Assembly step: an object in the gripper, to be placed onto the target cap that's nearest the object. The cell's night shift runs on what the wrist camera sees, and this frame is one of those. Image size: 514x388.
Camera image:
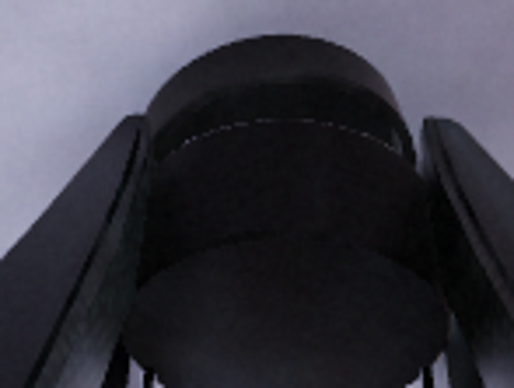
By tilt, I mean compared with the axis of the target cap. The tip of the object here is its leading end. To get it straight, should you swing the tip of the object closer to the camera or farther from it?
farther
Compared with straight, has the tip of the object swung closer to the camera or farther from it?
closer
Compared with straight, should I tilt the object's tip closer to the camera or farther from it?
Farther from the camera.
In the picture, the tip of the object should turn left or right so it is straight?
left
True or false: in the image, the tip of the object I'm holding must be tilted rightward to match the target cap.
False
